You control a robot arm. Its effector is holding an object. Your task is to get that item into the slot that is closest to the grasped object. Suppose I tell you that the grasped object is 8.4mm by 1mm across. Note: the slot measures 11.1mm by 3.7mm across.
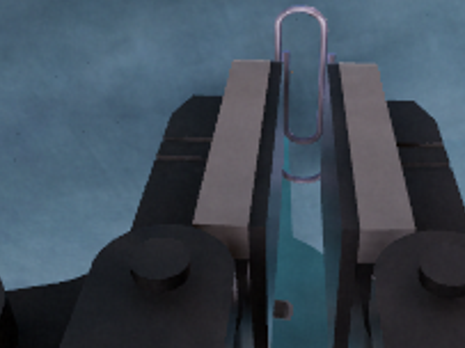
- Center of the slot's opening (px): [257, 306]
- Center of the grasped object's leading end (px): [301, 183]
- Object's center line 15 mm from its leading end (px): [303, 96]
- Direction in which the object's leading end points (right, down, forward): [-0.03, 0.86, 0.50]
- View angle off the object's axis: 54°
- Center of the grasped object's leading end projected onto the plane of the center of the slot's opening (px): [273, 284]
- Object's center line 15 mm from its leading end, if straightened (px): [323, 105]
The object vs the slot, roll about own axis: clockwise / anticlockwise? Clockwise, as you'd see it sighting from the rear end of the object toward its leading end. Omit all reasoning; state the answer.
Clockwise
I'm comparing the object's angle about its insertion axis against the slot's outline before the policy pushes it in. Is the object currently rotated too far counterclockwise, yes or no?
No.
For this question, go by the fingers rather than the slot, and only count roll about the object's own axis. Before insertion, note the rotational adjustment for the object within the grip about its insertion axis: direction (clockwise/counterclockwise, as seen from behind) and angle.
Counterclockwise, 6°
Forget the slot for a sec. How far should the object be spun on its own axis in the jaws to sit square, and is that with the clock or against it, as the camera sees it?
6 degrees against the clock
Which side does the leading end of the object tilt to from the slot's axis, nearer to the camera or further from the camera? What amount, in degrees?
Nearer, 5°
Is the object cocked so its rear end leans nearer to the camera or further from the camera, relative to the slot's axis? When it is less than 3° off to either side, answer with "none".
Further
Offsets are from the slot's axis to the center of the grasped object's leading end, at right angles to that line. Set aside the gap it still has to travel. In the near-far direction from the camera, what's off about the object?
It's too far from the camera.
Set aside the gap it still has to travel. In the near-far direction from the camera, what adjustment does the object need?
Move it nearer the camera.
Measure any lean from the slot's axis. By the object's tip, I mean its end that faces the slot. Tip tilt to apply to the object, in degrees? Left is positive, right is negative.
+12°
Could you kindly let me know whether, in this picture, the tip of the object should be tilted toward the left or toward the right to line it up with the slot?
The tip should be tilted toward the left.
